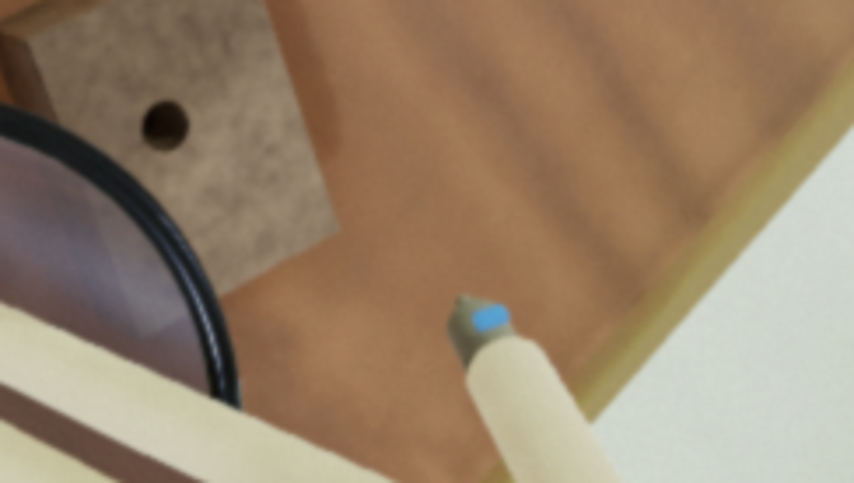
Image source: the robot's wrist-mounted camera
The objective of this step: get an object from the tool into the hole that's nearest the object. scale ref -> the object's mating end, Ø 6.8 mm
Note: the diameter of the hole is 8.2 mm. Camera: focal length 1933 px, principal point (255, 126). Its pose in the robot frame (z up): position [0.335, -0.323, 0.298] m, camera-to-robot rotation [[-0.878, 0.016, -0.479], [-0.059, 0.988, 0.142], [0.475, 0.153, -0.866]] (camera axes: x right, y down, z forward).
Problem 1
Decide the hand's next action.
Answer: Swing the object's back end 17° up in the image and 16° away from the camera, pivoting on its leading end. Shift the object 7.5 mm up in the image and 3.7 mm away from the camera. Then guide it straight in.

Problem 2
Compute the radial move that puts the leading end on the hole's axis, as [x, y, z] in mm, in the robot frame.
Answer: [-6.0, -5.8, 0.0]

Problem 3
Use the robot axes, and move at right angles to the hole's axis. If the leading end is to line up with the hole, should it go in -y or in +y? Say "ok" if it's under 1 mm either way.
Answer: -y

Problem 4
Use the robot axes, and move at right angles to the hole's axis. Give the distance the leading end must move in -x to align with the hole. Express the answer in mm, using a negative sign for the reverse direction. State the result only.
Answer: 6.0

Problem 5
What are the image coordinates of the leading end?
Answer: (461, 299)

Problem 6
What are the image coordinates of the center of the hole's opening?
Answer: (165, 126)

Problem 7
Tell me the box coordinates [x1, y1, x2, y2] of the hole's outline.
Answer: [141, 100, 188, 152]

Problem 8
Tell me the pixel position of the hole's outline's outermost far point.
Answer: (187, 135)

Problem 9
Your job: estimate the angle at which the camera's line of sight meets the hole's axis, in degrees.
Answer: 27

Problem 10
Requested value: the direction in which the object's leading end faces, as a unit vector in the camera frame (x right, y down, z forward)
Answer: [-0.13, -0.32, 0.94]

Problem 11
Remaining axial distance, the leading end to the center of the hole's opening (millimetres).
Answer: 91.2 mm

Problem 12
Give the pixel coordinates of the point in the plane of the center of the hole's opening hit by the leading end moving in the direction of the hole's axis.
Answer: (128, 164)

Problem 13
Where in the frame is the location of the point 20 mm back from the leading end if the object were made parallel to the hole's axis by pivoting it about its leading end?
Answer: (568, 343)
